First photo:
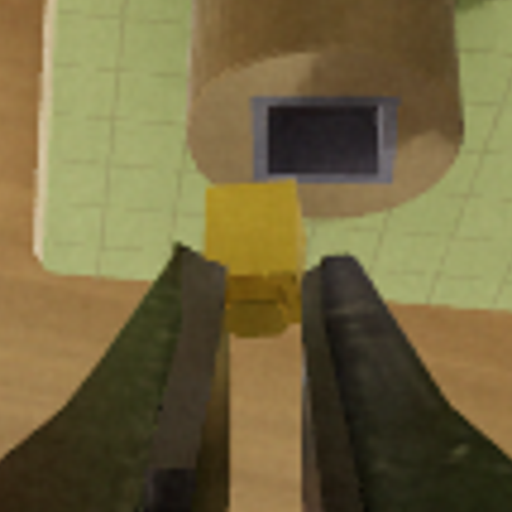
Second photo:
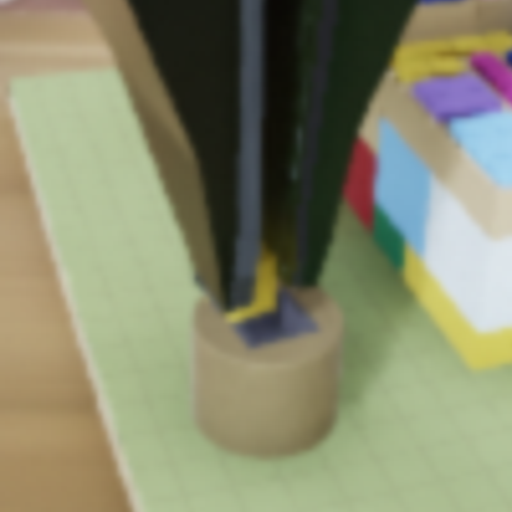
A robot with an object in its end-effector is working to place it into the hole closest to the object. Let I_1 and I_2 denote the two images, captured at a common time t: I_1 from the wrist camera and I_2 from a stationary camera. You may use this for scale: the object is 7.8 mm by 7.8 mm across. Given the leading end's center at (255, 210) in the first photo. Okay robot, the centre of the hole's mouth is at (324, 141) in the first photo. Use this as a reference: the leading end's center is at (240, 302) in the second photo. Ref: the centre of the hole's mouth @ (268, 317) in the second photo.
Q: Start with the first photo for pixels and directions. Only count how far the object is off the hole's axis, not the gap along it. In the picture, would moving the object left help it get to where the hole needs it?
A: No
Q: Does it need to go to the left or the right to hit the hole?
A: right
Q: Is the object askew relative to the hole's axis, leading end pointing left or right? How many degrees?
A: 0.4° left
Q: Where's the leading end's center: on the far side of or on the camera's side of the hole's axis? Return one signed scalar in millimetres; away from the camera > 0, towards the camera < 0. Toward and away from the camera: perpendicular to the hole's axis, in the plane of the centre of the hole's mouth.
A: 2.0
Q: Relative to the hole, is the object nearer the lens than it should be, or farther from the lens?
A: Farther
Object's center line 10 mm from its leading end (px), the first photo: (255, 306)
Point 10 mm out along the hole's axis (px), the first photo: (325, 234)
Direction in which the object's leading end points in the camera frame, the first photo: [0.02, -0.76, 0.65]
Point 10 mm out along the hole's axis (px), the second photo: (270, 267)
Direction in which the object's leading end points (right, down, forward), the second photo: [-0.06, 0.93, 0.35]
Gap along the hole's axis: 6.1 mm
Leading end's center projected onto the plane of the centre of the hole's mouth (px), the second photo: (239, 333)
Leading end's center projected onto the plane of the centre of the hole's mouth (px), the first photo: (256, 154)
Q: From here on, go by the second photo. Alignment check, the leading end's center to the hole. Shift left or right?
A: Right
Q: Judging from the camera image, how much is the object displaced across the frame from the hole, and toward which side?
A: 4.5 mm toward the left
